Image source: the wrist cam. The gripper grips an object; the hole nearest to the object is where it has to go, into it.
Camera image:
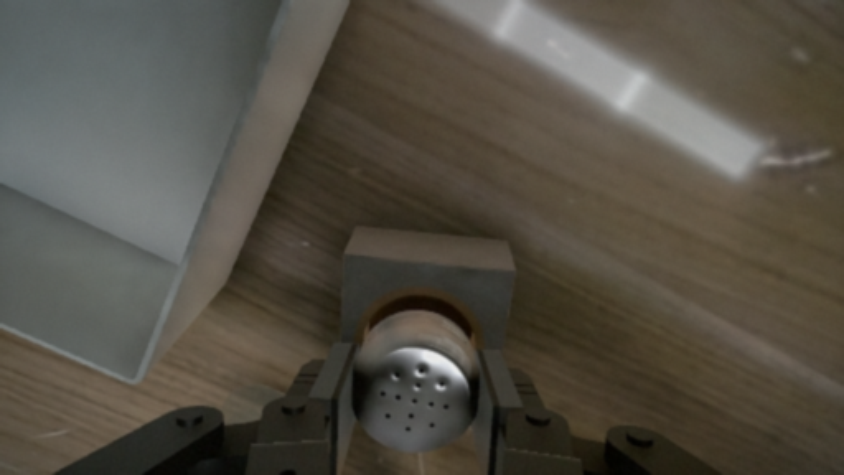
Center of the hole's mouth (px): [419, 344]
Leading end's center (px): [416, 365]
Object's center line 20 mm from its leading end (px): [414, 400]
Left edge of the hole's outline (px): [363, 340]
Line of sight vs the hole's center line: 32°
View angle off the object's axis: 24°
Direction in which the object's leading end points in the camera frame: [0.02, -0.20, 0.98]
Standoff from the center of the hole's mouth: 1.70 cm
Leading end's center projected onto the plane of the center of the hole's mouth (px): [419, 334]
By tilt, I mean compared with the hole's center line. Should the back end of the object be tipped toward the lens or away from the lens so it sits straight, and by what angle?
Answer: Away from the lens, 10°
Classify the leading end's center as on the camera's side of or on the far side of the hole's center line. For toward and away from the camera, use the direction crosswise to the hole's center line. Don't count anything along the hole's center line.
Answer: Camera's side
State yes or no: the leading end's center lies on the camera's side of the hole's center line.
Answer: Yes
